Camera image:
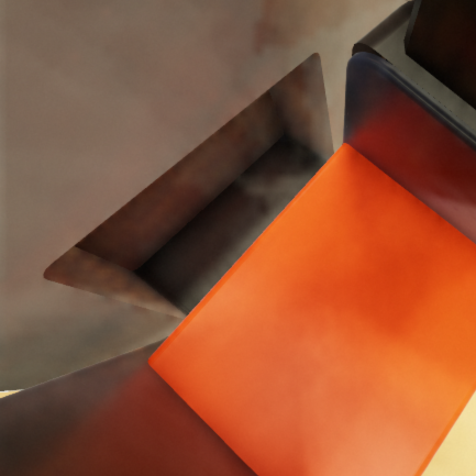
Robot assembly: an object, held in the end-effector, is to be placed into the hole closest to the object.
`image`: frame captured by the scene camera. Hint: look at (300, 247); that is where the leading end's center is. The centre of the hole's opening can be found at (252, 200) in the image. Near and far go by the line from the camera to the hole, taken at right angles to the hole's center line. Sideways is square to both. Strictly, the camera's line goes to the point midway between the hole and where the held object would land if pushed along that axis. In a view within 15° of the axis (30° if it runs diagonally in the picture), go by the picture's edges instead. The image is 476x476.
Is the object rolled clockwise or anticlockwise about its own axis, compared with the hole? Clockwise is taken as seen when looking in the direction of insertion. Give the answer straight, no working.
Anticlockwise

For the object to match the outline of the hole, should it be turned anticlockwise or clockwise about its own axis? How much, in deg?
15° clockwise

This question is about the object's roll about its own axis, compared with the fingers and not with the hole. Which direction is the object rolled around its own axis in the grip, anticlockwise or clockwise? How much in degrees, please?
9° anticlockwise

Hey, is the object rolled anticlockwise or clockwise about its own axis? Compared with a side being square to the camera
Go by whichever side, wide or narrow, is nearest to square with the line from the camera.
Anticlockwise

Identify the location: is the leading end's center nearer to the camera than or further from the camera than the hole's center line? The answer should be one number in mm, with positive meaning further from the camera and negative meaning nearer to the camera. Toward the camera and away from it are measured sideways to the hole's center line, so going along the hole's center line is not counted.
3.7
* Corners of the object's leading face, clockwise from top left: (354, 127), (381, 186), (265, 325), (125, 379)
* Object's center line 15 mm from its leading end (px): (374, 312)
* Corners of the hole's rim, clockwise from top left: (27, 282), (323, 45), (336, 169), (196, 321)
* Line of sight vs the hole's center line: 64°
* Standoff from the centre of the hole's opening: 9.3 mm
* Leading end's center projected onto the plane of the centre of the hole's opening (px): (254, 213)
